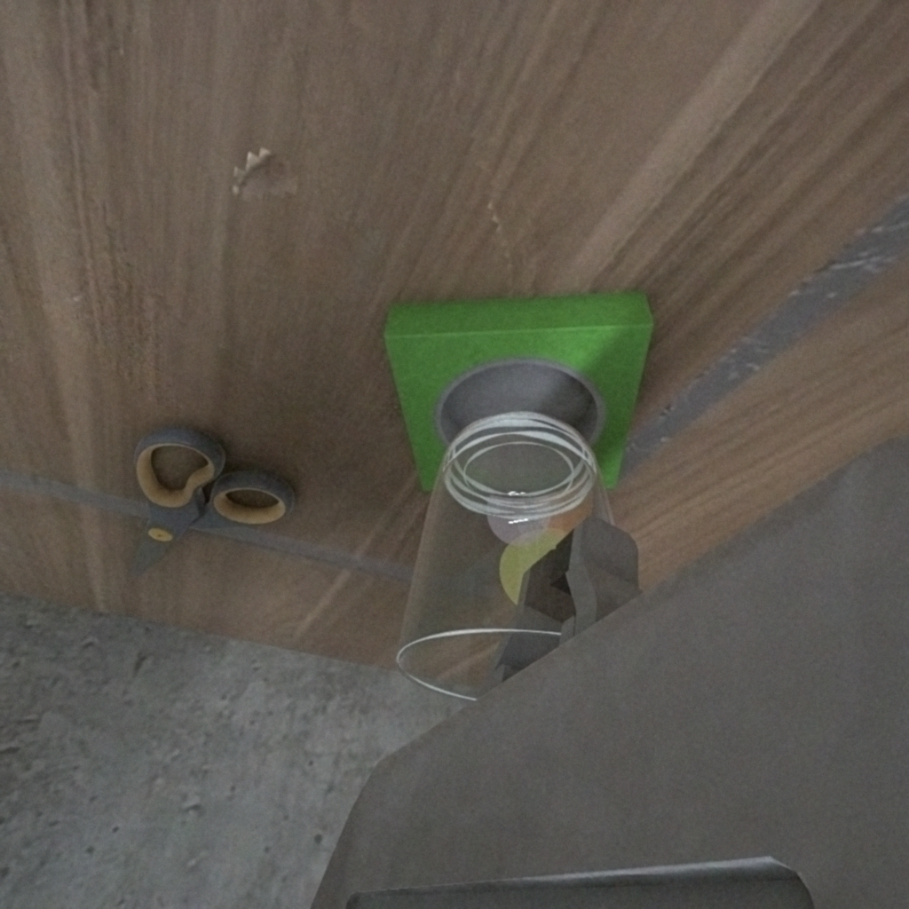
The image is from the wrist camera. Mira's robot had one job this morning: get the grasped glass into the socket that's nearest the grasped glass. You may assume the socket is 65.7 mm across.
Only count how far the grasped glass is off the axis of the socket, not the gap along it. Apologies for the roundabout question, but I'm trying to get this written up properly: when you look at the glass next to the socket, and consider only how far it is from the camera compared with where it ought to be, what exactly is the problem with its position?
It's too far from the camera
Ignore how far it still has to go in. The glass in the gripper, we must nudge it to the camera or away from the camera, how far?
To the camera, 9 mm.
